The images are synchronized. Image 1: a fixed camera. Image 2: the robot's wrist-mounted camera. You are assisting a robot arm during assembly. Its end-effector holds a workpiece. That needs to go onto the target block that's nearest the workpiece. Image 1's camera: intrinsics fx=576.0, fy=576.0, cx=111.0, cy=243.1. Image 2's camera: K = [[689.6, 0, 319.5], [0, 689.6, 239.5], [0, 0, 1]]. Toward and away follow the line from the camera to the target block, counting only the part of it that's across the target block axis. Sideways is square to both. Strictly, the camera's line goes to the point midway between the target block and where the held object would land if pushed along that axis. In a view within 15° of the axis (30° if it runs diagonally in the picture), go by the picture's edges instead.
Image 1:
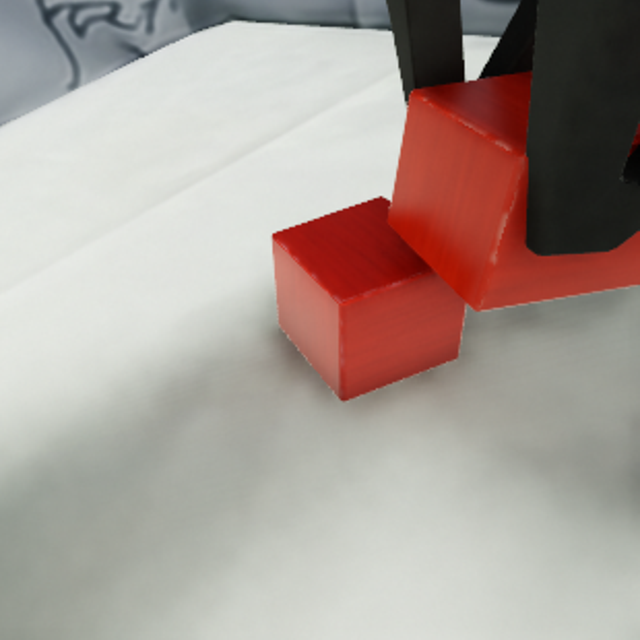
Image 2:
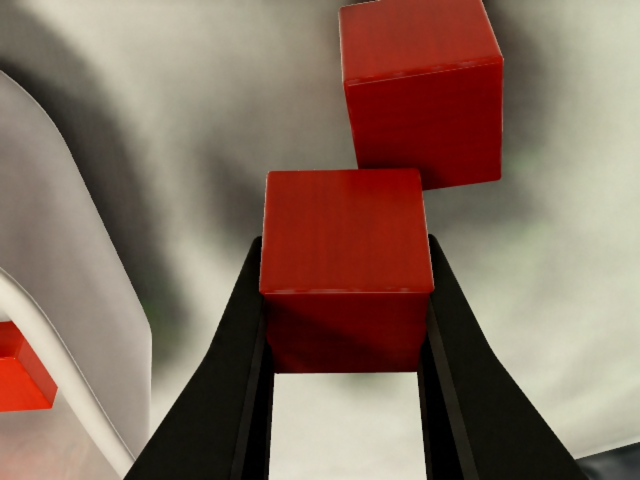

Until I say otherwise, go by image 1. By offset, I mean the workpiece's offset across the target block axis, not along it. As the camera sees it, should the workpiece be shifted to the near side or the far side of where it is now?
the far side

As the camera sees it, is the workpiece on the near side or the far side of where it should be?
the near side

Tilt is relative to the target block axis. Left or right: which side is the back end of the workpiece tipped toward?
Right

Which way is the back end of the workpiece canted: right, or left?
It's canted right.

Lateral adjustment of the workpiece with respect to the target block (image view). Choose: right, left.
Left

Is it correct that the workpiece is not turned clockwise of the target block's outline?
No
